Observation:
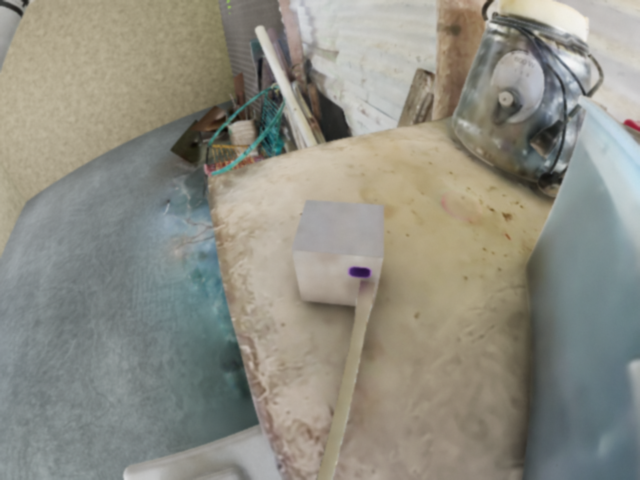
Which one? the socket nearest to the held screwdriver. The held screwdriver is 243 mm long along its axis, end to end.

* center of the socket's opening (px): (359, 272)
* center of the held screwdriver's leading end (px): (367, 281)
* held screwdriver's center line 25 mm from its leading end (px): (360, 323)
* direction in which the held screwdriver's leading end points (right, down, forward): [0.24, -0.69, 0.68]
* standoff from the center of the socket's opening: 1.6 mm
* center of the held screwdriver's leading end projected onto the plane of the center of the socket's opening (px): (368, 279)
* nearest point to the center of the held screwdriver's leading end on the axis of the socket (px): (359, 274)

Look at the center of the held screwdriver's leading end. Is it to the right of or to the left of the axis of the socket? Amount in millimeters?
4.6 mm right

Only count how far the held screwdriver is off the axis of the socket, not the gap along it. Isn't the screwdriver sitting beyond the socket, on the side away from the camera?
Yes

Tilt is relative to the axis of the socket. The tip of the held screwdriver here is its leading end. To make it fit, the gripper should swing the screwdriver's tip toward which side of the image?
Left

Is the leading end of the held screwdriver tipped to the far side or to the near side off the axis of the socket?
far side

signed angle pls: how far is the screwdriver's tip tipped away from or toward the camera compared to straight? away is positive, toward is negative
+2°
